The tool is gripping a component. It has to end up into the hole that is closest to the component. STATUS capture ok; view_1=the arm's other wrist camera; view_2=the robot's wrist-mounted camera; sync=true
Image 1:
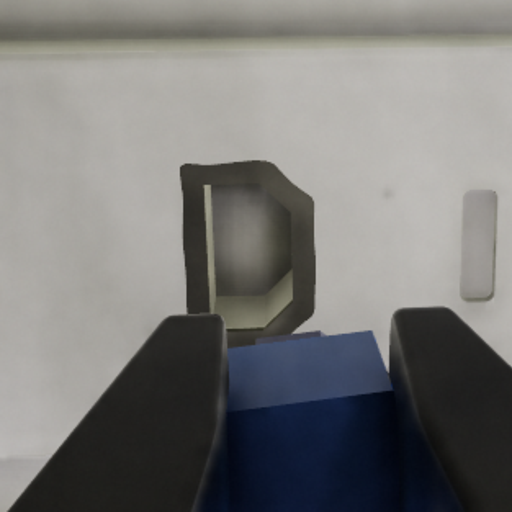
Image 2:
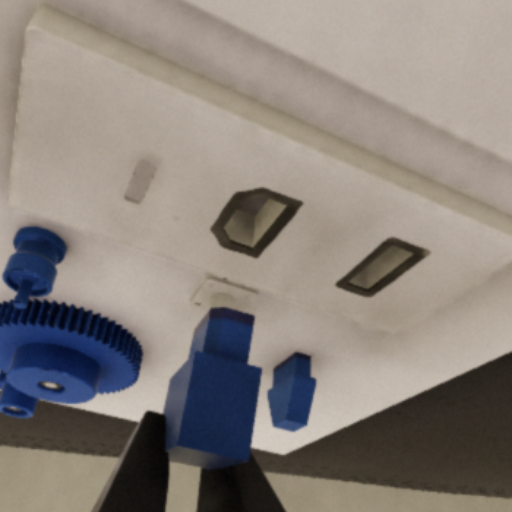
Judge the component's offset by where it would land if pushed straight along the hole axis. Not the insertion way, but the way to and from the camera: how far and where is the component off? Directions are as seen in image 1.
4.0 mm too far from the camera
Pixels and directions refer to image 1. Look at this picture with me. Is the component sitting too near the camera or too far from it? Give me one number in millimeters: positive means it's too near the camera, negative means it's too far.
-4.0 mm
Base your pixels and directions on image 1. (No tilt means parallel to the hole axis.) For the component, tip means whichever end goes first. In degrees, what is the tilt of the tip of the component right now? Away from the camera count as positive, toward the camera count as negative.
+9°
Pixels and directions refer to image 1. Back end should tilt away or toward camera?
away
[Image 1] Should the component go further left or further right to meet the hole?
left
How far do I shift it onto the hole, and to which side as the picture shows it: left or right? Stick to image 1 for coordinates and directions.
6.4 mm to the left
